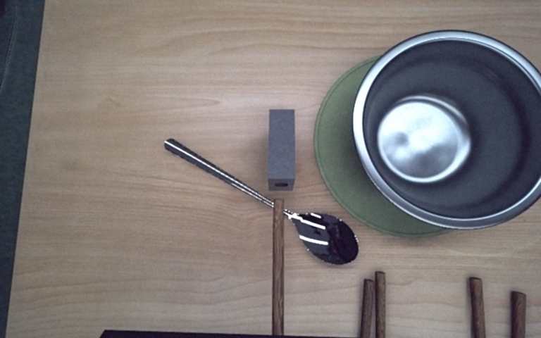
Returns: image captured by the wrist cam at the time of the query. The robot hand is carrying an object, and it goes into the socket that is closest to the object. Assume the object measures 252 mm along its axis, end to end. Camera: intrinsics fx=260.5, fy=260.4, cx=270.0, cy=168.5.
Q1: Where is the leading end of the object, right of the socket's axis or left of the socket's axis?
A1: left

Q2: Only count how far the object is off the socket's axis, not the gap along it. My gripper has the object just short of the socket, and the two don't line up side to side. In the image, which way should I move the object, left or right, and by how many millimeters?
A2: Right, 1.7 mm

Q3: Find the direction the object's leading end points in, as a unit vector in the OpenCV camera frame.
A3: [0.02, -0.89, 0.45]

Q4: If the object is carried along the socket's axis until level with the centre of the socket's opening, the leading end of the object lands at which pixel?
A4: x=278, y=184

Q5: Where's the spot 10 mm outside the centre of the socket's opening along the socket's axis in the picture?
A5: x=281, y=199

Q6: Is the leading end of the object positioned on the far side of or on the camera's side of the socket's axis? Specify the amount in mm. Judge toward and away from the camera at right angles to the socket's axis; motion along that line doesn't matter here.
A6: Unclear from this view: probably between 3.0 mm to the camera's side and 7.0 mm to the far side. A closer look or another angle would help.

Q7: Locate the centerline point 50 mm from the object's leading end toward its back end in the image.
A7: x=278, y=279

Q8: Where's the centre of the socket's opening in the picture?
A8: x=281, y=184

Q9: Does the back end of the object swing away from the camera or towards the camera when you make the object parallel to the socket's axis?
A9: away

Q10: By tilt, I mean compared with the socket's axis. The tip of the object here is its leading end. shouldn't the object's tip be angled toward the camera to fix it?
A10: yes

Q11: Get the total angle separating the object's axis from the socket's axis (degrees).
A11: 6°
